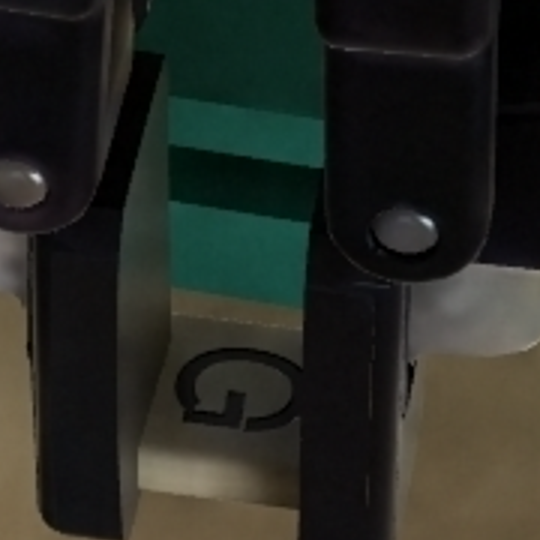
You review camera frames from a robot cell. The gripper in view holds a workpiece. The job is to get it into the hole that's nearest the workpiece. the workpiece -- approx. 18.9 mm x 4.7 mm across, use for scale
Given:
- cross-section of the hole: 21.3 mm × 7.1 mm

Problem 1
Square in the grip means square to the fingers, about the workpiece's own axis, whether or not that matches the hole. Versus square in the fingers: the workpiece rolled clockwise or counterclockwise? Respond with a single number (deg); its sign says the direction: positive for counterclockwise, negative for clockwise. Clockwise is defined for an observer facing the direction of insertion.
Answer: -0.1

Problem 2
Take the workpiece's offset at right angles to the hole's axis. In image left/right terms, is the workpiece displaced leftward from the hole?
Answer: No

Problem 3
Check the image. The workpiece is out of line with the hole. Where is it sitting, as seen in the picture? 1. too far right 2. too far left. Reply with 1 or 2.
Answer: 1

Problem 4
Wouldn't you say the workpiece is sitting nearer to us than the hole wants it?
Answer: Yes

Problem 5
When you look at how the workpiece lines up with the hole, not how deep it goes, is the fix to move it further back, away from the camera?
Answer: Yes

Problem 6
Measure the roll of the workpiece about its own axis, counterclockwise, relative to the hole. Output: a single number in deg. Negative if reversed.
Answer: 3.5

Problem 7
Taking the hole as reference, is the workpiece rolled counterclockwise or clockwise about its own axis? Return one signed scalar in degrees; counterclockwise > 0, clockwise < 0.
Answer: 3.5

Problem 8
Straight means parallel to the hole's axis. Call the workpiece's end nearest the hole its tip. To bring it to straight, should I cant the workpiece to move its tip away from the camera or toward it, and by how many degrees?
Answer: Tip toward the camera, 3.7°

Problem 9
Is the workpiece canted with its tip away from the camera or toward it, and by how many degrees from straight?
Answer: Tip away from the camera, 3.7°
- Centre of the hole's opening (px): (263, 187)
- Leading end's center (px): (258, 338)
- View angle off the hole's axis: 42.8 degrees
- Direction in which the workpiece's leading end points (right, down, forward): [0.27, -0.61, 0.74]
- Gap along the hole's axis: 26.3 mm
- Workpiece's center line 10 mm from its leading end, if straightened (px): (240, 419)
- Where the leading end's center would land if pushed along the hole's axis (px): (300, 140)
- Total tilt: 3.7 degrees
